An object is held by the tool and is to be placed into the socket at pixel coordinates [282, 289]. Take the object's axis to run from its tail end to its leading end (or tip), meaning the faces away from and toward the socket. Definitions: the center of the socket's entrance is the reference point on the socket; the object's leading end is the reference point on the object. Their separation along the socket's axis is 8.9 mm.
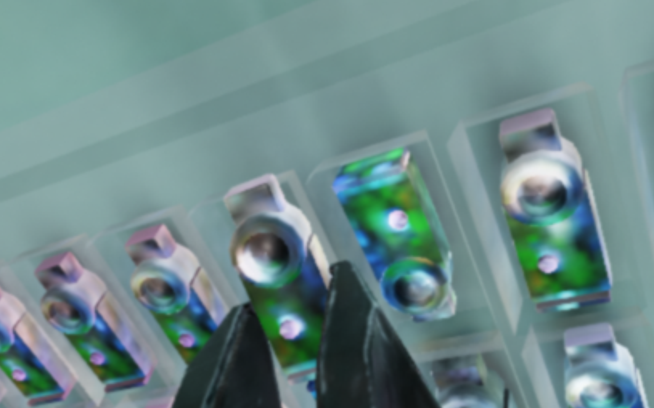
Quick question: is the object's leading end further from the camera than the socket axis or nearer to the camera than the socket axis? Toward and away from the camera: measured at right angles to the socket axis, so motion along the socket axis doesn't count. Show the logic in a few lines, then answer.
Leading end at (290, 270), socket at (282, 289)
Gap along the axis ≈ 8.9 mm
Pushed straight in, it lands at (302, 240)
Its miss has a component of 53.3 px nearer to the camera
Scale that way ≈ 4.36 px/mm
Offset = 53.3 / 4.36 = 12.2 mm
So: nearer
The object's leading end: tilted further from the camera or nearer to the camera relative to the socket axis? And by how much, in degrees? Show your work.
If it were straight, the object would be seen about 39° from end-on
It's seen about 24° from end-on
Its tail end leans 39 - 24 = 15° nearer to the camera, so its leading end points further from the camera
So: 15 degrees further
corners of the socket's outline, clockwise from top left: (181, 213), (287, 181), (375, 360), (277, 376)
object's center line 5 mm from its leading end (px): (286, 282)
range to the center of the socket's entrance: 14.1 cm
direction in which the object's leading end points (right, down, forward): [0.17, -0.42, 0.89]
